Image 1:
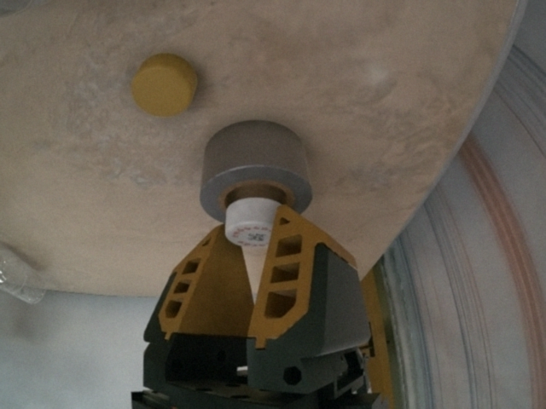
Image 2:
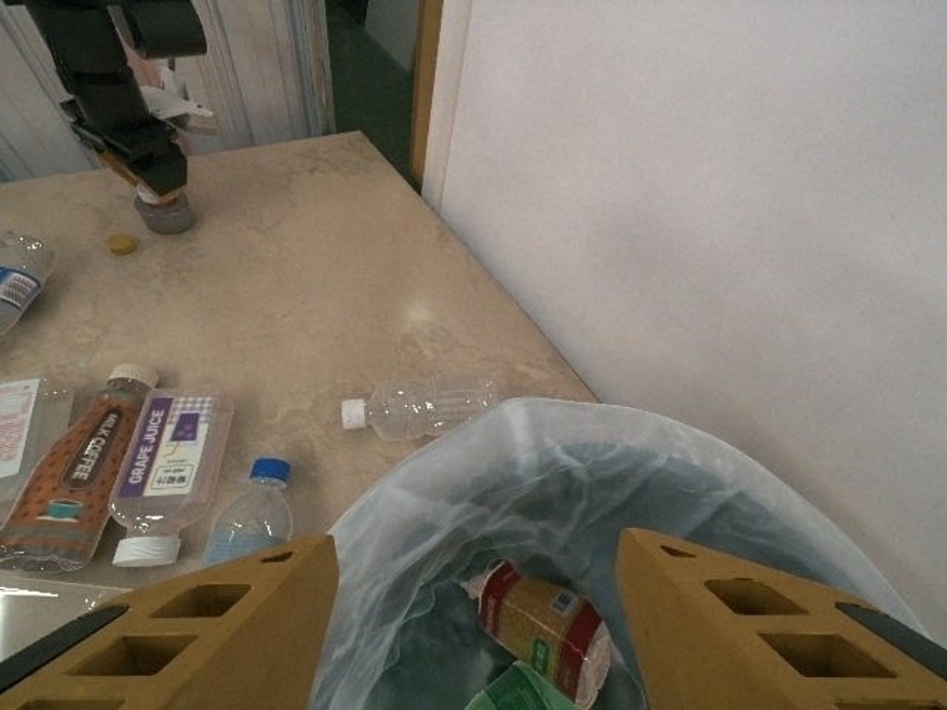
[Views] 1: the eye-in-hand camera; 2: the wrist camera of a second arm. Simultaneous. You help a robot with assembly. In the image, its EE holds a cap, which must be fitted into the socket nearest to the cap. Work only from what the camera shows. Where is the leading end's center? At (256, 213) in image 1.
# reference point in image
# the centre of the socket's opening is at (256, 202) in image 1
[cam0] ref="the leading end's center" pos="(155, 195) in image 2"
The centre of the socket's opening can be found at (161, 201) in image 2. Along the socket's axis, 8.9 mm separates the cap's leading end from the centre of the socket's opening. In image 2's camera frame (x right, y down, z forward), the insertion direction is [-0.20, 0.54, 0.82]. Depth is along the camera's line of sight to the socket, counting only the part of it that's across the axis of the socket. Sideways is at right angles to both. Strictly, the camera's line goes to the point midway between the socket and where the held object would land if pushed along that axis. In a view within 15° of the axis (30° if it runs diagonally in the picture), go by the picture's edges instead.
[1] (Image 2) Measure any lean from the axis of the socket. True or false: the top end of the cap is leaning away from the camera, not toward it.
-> False

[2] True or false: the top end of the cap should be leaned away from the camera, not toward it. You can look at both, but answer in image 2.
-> True

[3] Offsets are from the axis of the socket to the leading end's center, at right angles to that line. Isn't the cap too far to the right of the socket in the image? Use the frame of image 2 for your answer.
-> No

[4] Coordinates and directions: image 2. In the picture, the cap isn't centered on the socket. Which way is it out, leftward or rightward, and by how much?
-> Leftward, 4 mm
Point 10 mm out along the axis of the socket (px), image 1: (257, 219)
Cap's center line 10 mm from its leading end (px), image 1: (256, 231)
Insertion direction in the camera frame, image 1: [-0.07, -0.85, 0.52]
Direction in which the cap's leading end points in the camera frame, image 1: [0.00, -0.85, 0.52]
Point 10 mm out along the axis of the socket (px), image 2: (158, 194)
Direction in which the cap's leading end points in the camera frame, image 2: [-0.24, 0.49, 0.84]
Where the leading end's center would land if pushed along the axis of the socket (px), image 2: (158, 201)
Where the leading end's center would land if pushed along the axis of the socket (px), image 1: (256, 199)

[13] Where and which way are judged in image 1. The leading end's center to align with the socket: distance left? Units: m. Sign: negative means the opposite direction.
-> 0.000

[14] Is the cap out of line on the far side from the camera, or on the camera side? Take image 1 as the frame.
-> On the camera side, 4 mm.

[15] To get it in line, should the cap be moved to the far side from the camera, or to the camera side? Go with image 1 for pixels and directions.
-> To the far side from the camera, 4 mm.
